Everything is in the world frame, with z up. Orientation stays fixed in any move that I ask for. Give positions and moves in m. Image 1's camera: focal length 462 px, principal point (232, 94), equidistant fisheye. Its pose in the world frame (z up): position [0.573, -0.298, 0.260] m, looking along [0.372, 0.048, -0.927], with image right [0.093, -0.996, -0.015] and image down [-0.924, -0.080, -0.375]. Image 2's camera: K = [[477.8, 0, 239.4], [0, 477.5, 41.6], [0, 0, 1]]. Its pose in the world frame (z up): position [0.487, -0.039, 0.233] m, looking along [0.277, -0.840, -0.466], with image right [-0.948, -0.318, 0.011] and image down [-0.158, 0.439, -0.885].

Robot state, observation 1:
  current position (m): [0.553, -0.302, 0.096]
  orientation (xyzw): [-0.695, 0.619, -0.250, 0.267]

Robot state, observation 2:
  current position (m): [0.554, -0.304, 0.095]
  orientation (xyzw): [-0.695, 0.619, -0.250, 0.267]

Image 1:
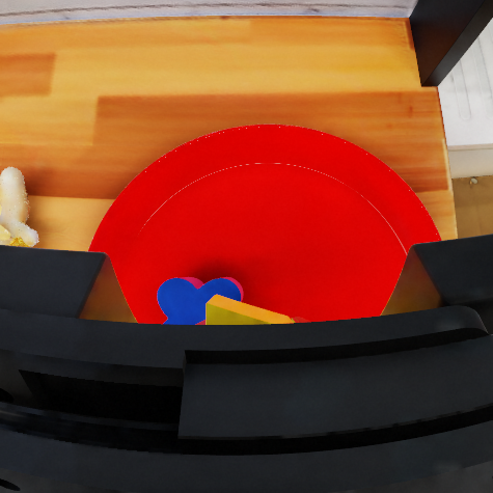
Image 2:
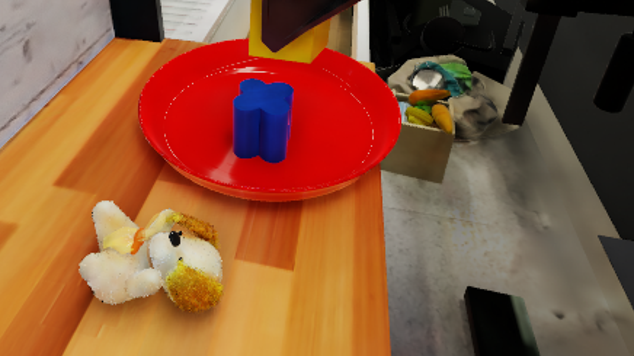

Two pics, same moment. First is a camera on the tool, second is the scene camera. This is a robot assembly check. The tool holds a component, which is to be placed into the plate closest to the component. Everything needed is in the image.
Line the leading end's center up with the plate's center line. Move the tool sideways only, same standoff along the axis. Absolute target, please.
[0.568, -0.312, 0.095]
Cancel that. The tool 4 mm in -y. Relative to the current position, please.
[0.000, -0.004, 0.000]
